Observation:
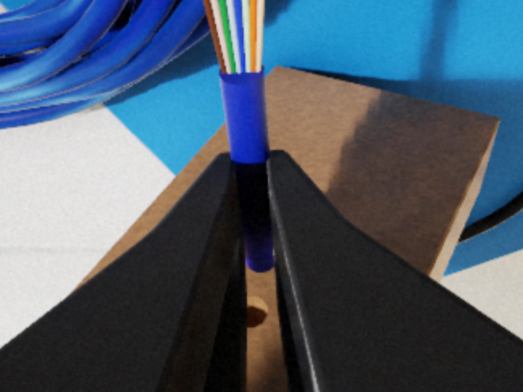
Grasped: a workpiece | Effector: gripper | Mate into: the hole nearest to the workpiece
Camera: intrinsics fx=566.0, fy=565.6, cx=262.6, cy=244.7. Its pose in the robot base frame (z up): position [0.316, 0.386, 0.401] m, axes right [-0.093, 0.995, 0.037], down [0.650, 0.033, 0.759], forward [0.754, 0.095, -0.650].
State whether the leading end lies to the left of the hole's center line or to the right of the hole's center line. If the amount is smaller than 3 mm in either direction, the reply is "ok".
right

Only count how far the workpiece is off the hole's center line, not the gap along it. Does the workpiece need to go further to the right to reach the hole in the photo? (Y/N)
N

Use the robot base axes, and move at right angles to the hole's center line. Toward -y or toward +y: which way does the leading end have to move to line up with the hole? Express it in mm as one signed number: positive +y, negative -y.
-3.8

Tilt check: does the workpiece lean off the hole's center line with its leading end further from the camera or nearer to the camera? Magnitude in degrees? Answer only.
3° further

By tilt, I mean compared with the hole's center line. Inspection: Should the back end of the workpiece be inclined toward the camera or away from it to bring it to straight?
The back end should be inclined 3° away from the camera.

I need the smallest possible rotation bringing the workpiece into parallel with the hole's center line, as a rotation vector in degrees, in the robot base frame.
[0, -3, 1]

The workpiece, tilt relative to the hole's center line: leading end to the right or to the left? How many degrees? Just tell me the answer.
1° left
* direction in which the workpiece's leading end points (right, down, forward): [0.06, 0.61, 0.79]

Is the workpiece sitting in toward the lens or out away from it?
out

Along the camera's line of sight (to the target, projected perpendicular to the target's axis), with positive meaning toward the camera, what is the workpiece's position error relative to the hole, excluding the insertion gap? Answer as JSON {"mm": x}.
{"mm": -1.5}
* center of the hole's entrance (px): (248, 311)
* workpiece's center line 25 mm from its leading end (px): (251, 164)

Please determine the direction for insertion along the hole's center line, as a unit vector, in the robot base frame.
[0.98, 0.17, 0.00]
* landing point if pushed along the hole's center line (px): (267, 302)
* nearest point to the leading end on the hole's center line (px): (241, 269)
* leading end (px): (261, 259)

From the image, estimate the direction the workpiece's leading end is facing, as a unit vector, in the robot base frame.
[0.99, 0.16, -0.05]
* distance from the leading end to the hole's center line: 4.3 mm
